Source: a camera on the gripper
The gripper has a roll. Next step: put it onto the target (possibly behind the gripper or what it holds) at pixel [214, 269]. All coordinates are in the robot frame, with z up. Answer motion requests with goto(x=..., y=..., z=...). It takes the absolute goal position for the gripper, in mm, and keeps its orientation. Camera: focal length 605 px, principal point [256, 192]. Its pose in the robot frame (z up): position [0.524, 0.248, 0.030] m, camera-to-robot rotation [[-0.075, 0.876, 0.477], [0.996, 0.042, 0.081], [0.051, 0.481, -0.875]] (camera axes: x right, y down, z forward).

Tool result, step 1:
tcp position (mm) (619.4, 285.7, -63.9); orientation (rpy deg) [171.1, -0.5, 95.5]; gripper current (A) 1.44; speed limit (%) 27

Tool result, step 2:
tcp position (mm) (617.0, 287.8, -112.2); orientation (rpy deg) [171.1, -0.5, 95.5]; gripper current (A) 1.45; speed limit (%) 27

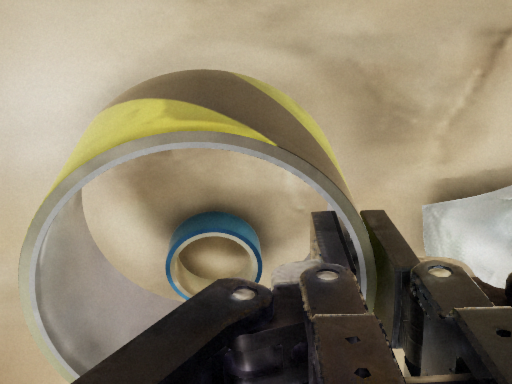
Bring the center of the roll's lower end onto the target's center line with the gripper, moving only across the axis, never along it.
goto(x=648.2, y=291.5, z=-112.2)
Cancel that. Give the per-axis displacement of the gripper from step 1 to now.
(-2.4, 2.1, -48.3)
